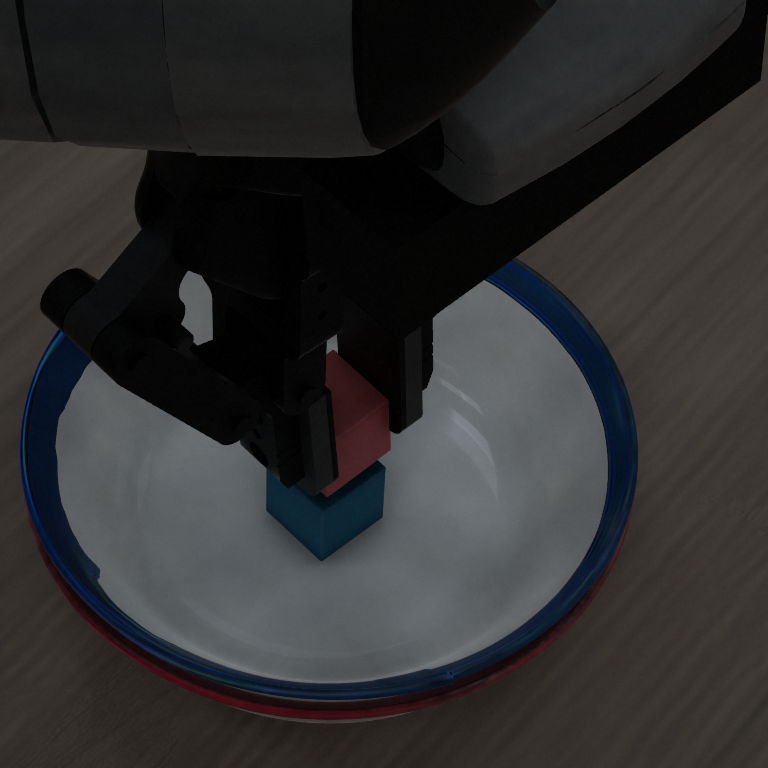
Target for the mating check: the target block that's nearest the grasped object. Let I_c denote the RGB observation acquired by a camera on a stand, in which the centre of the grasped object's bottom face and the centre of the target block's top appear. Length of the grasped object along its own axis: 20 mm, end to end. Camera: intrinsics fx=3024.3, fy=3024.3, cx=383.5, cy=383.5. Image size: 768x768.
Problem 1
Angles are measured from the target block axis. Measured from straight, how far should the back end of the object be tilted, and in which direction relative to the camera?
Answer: 2°, away from the camera

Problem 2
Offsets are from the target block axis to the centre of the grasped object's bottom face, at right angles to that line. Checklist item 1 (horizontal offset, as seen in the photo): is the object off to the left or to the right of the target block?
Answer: Right

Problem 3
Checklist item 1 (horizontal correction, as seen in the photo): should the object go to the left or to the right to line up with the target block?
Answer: Left

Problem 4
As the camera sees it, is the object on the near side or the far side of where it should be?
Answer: the far side

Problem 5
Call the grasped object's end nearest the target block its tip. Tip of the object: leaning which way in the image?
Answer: Right
